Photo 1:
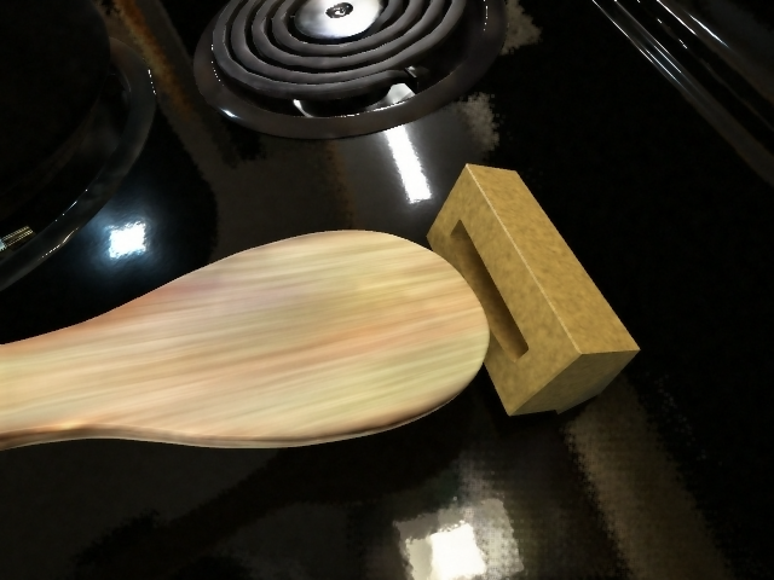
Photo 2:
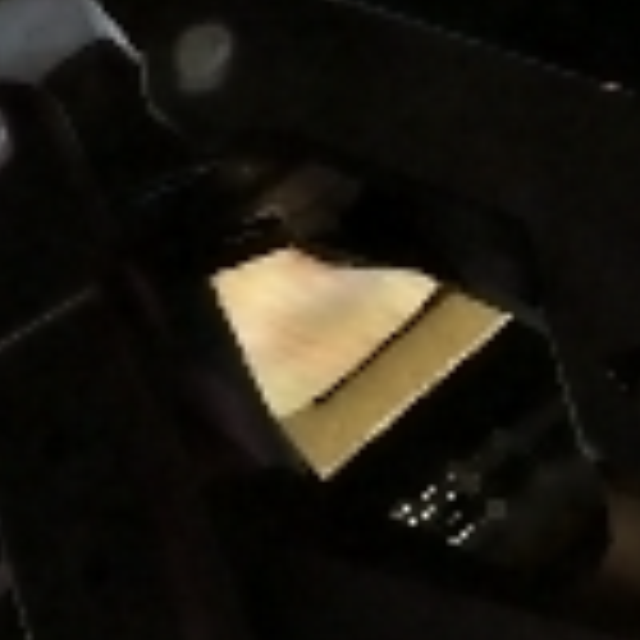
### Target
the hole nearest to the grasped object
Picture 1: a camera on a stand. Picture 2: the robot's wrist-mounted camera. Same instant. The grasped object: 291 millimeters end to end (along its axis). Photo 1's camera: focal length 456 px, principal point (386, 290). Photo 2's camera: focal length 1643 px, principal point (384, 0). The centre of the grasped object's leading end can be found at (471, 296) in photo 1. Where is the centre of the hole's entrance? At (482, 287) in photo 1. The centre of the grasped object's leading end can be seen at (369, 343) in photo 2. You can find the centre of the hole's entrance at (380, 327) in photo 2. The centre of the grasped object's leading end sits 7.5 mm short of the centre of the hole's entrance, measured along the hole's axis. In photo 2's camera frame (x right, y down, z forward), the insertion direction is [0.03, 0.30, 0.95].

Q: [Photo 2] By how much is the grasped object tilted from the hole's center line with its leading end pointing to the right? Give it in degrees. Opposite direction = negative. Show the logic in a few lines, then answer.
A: Leading end at (369, 343)
50 mm back along its center line: (324, 322)
If it were straight, that would be at (359, 321)
The difference has a component of 35.5 px to the left
At about 4.35 px/mm, that's 35.5 / 4.35 = 8.2 mm
Its tail end leans asin(8.2 / 50) = 9° that way, so its leading end points to the right
=> 9

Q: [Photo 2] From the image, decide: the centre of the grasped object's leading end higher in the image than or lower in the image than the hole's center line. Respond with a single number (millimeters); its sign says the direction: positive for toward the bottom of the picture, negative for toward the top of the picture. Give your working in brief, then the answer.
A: Leading end at (369, 343), hole at (380, 327)
Gap along the axis ≈ 7.5 mm
Pushed straight in, it lands at (370, 346)
Its miss has a component of 18.9 px toward the bottom of the picture
Scale that way ≈ 3.86 px/mm
Offset = 18.9 / 3.86 = 4.9 mm
=> 4.9

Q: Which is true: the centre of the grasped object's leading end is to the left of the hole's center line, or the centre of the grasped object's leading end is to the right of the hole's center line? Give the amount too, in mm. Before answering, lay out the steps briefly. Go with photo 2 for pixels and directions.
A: Leading end at (369, 343), hole at (380, 327)
Gap along the axis ≈ 7.5 mm
Pushed straight in, it lands at (370, 346)
Its miss has a component of 9.9 px to the left
Scale that way ≈ 3.8 px/mm
Offset = 9.9 / 3.8 = 2.6 mm
=> left, 2.6 mm

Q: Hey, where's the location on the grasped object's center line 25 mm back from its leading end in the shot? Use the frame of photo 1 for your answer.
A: (397, 311)

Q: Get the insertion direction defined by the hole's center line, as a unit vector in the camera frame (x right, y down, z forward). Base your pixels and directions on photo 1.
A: [0.90, 0.01, 0.43]

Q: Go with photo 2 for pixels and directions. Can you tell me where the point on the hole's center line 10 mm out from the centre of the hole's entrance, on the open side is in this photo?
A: (379, 323)

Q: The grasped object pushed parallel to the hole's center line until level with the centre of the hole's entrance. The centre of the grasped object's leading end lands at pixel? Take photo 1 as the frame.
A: (492, 296)
